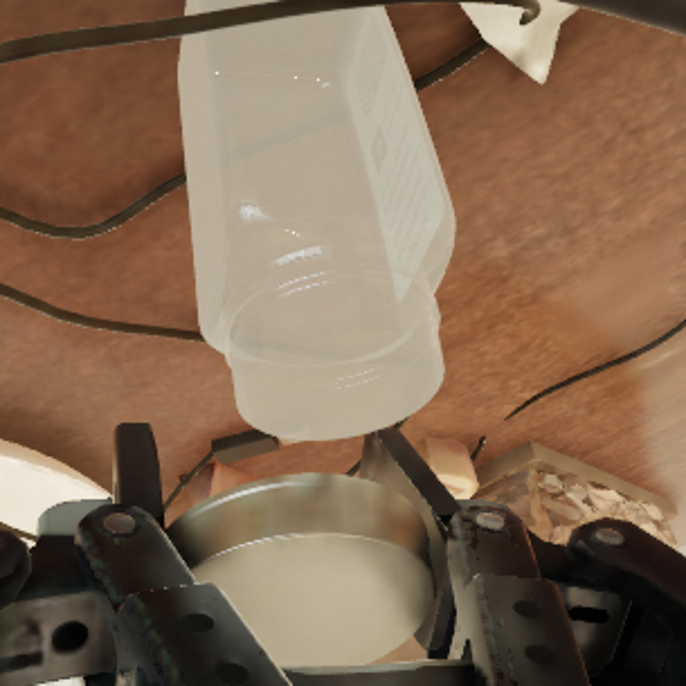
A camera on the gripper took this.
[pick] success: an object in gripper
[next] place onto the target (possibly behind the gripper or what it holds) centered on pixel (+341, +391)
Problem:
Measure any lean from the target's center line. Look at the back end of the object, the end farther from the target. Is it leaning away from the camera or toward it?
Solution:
Toward it
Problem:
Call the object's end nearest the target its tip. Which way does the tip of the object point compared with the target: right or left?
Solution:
Left
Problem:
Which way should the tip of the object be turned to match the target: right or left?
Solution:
Right
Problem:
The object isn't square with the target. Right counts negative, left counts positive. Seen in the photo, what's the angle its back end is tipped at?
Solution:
-1.5°
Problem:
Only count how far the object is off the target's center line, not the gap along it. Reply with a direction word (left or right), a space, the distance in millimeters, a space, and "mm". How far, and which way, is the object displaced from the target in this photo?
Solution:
left 12.8 mm
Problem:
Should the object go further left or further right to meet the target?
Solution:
right
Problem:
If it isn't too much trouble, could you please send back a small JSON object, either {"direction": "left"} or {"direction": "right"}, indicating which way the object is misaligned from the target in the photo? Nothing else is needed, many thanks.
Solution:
{"direction": "left"}
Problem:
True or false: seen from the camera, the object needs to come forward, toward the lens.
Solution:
True
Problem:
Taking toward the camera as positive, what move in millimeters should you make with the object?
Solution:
1.5 mm
